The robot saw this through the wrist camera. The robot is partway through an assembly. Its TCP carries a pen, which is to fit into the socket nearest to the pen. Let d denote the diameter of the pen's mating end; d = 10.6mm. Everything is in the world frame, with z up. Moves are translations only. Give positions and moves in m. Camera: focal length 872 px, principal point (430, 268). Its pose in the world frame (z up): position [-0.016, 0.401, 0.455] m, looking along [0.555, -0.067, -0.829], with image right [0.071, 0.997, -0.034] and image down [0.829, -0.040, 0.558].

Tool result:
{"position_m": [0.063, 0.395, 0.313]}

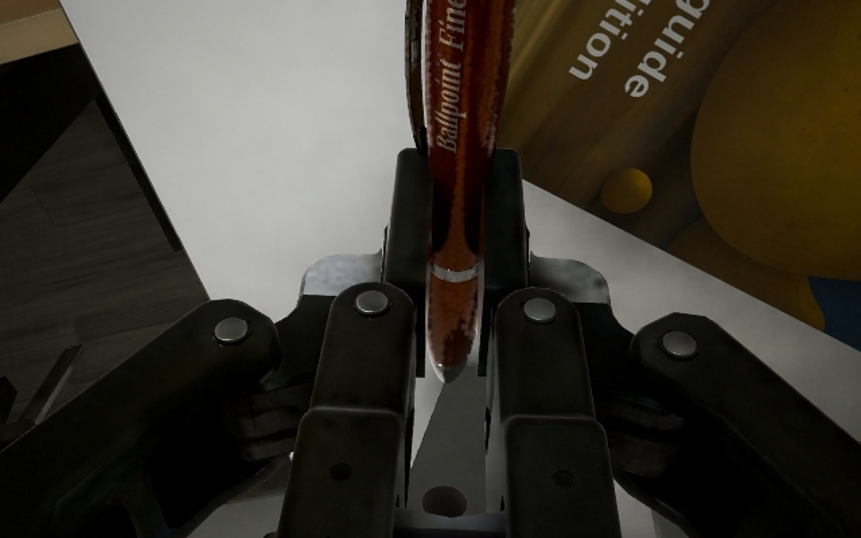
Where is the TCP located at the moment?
[0.063, 0.395, 0.313]
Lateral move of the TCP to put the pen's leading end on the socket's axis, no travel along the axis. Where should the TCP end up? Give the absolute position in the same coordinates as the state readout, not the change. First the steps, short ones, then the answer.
Now at [0.063, 0.395, 0.313]
Move by [0.000, 0.001, 0.010]
x: 0.063 + 0.000 = 0.063
y: 0.395 + 0.001 = 0.396
z: 0.313 + 0.010 = 0.323
Final answer: [0.063, 0.396, 0.323]
